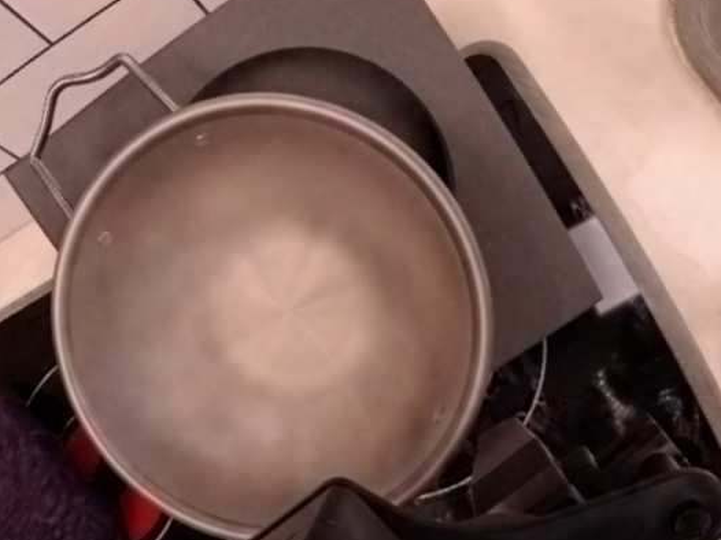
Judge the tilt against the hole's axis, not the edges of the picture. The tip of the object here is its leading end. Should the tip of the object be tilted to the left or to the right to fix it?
The tip should be tilted to the left.
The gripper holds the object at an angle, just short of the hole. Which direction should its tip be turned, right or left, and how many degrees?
Left, 11.0 degrees
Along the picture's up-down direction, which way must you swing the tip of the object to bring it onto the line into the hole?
Upward
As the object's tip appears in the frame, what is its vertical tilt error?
Tip tilted down
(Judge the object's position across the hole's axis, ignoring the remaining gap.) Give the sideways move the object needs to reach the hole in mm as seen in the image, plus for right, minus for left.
+4.1 mm
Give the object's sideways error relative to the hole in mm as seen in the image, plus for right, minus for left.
-4.1 mm
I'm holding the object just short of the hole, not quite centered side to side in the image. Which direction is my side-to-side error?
Leftward.
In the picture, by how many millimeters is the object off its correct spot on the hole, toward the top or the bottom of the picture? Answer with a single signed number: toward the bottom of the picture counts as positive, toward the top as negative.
+26.4 mm
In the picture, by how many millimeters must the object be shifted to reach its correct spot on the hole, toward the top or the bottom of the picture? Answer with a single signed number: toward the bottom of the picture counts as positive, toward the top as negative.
-26.4 mm
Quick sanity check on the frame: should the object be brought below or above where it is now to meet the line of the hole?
Above
